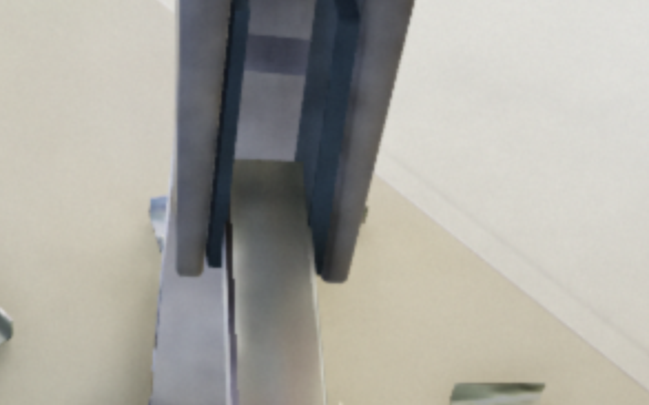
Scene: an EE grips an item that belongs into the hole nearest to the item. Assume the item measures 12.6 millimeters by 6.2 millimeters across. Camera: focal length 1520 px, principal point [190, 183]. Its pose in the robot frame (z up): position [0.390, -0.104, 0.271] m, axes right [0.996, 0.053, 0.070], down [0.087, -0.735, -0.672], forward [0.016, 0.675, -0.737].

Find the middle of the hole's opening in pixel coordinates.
[269, 54]
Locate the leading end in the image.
[262, 174]
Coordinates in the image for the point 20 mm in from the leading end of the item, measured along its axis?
[268, 271]
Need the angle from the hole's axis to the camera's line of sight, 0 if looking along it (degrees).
43
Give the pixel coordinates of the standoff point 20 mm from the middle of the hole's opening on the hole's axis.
[266, 144]
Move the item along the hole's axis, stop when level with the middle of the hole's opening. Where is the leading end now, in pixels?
[265, 71]
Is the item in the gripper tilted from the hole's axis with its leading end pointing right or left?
Left
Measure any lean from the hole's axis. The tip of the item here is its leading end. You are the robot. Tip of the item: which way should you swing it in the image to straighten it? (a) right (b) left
a
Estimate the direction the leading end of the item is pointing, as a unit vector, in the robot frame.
[-0.06, 1.00, -0.06]
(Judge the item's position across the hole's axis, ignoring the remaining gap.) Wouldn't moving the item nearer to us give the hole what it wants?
Yes
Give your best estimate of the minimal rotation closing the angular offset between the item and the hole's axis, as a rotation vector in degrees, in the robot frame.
[3, 0, -3]
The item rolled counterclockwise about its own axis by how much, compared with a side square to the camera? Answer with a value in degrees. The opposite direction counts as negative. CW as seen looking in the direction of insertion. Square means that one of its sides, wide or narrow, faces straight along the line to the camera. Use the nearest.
-8
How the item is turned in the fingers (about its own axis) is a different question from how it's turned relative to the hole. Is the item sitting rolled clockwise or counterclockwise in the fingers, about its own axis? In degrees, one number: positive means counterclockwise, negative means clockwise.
1
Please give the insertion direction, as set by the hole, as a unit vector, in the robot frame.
[0.00, 1.00, 0.00]
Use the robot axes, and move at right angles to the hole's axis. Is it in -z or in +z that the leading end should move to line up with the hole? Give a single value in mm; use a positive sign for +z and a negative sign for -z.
3.8
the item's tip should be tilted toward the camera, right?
yes
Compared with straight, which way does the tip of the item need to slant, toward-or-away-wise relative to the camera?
Toward the camera
